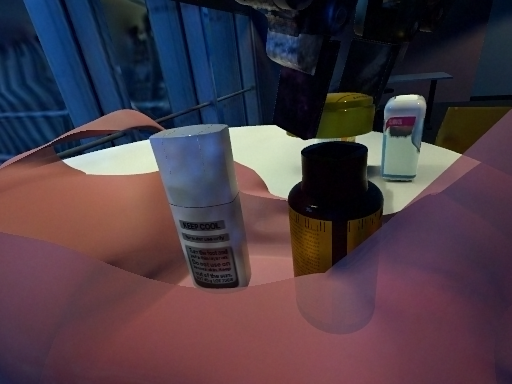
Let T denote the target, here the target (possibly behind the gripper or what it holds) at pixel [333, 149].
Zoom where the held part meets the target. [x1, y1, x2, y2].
[250, 60, 400, 210]
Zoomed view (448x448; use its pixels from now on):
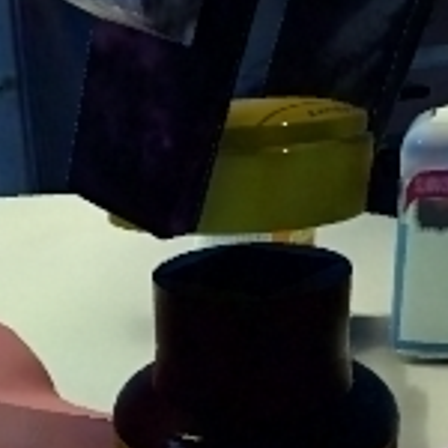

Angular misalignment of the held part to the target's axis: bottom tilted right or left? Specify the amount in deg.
Left, 1°

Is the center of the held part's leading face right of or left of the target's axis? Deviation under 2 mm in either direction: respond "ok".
Left

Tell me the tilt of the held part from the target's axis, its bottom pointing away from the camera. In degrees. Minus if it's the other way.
-5

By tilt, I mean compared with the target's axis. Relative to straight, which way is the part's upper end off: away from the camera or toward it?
Its upper end is off away from the camera.
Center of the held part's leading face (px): [231, 212]
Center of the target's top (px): [248, 268]
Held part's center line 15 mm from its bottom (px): [233, 115]
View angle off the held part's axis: 81°
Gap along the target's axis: 9.2 mm
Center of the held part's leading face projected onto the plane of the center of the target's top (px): [232, 266]
